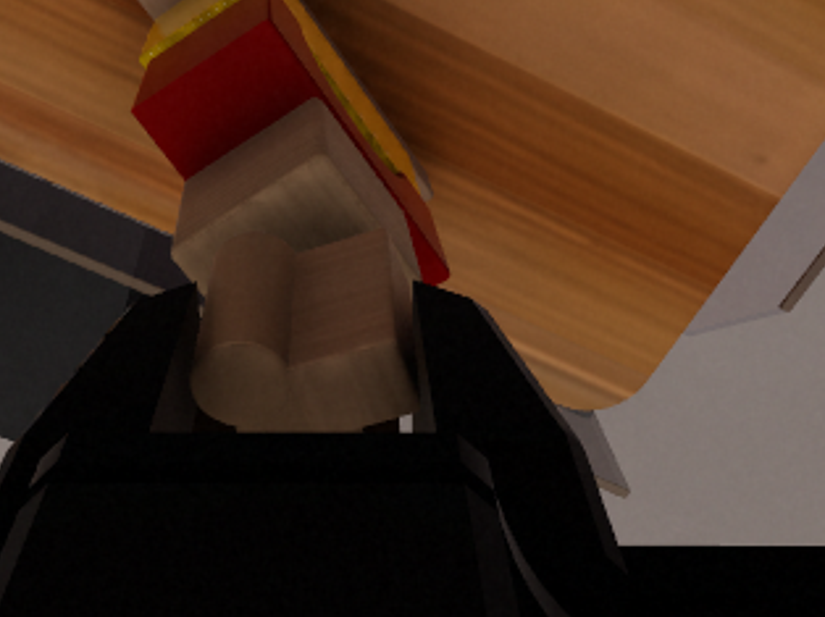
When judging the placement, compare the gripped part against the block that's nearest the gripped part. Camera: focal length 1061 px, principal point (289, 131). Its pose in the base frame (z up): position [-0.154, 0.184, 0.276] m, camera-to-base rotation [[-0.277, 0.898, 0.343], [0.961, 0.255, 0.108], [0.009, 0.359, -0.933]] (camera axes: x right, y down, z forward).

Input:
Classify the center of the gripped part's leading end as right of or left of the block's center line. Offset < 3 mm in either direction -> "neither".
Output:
neither
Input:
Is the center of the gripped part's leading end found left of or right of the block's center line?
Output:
Right
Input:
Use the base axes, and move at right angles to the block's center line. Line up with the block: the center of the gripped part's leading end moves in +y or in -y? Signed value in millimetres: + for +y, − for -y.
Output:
-0.6
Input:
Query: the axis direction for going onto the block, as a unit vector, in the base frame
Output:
[0.00, 0.00, -1.00]
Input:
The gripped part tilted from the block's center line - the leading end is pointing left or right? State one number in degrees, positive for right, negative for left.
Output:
+3
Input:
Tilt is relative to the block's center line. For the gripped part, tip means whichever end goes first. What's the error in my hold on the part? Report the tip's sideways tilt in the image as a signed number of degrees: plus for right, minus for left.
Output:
3°
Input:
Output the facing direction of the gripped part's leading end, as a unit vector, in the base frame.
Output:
[-0.08, 0.03, -1.00]
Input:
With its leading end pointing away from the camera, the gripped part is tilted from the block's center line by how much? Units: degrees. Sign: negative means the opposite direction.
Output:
-4
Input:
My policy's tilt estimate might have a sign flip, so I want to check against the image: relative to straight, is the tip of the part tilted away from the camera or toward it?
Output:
The tip is tilted toward the camera.
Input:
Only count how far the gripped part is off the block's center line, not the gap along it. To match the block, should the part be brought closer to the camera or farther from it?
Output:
Farther
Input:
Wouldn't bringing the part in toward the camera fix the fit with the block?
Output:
No
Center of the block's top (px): (298, 275)
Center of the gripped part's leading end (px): (308, 311)
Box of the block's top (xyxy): [166, 154, 428, 386]
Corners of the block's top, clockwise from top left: (166, 256), (324, 154), (428, 294), (274, 386)
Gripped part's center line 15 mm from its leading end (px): (306, 379)
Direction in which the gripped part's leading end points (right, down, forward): [0.04, -0.42, 0.91]
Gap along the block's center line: 14.7 mm
